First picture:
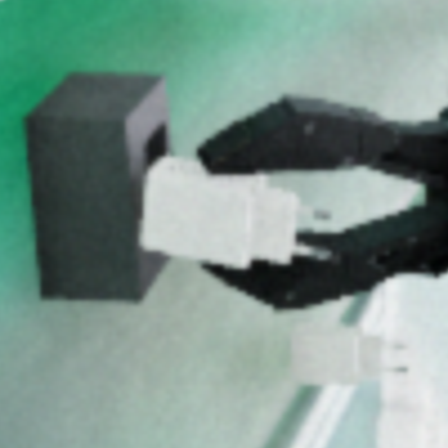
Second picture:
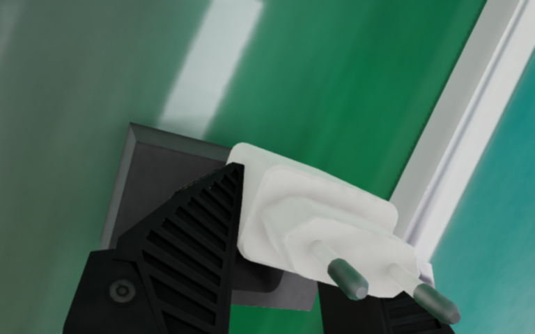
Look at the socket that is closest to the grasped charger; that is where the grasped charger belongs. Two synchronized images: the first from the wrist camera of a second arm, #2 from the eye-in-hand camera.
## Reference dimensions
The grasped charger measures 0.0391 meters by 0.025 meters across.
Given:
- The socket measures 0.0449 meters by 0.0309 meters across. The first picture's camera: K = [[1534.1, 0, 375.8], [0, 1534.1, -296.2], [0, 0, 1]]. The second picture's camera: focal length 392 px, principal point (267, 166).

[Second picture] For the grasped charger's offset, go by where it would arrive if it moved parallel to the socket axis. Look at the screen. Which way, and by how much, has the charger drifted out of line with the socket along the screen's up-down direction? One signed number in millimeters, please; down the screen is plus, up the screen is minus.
-29.9 mm

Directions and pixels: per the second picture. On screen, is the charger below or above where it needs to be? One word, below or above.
above

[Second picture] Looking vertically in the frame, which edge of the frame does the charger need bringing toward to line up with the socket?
The bottom edge

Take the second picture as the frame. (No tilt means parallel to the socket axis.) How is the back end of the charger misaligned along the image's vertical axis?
Tilted up

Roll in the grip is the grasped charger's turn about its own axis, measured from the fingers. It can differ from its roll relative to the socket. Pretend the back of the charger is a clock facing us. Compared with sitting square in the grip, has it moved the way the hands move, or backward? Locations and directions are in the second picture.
It has moved backward, 2°.

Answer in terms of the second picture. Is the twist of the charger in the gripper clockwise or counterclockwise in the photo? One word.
counterclockwise

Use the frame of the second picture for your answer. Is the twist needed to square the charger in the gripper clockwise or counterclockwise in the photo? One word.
clockwise

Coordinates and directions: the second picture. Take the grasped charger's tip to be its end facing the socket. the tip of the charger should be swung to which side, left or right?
left

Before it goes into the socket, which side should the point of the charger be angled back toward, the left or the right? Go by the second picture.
It should be angled back toward the left.

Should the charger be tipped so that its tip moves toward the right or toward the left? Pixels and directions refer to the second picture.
Its tip should move toward the left.

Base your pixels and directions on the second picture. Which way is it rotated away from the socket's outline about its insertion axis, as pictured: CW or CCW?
CW

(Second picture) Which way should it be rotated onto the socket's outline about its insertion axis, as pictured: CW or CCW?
CCW

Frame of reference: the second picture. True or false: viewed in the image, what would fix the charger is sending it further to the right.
False
